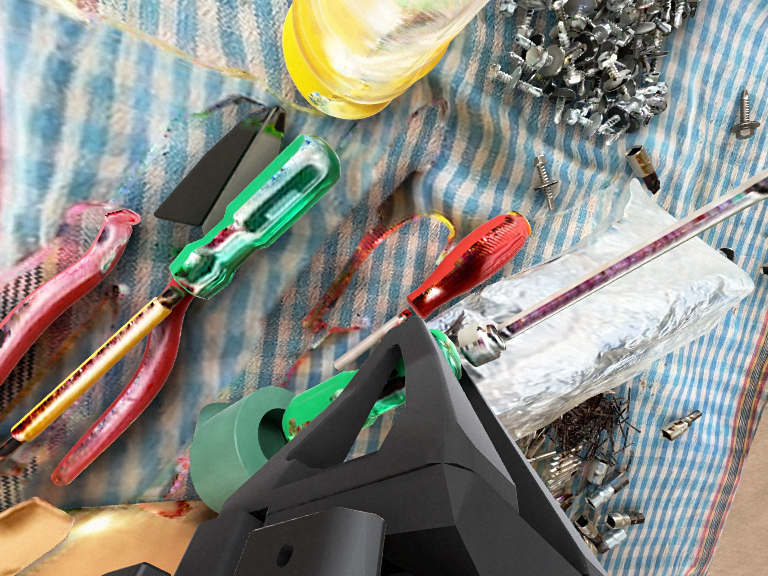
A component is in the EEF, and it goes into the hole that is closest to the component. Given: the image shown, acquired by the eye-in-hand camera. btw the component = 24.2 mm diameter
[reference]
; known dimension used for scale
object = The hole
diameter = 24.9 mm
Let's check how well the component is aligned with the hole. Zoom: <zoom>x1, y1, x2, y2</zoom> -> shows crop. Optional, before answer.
<zoom>240, 340, 450, 550</zoom>
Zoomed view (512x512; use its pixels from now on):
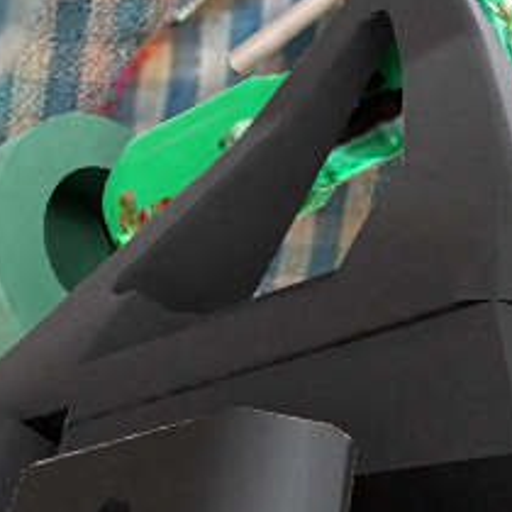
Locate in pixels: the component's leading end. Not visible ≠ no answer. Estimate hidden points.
(141, 215)
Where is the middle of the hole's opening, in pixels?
(104, 237)
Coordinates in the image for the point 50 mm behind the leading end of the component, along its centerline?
(358, 101)
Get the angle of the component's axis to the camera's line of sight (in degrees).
45 degrees
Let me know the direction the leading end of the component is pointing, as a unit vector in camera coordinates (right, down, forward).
[-0.75, 0.50, 0.43]
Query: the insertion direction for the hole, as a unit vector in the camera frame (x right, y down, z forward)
[-0.77, 0.49, 0.41]
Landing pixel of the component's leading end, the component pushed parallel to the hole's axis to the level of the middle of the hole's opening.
(125, 223)
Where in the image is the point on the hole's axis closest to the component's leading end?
(120, 228)
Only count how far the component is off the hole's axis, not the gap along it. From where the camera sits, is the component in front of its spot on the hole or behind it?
behind
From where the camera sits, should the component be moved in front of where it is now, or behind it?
in front
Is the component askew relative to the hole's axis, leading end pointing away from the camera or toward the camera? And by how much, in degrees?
Away, 1 degree
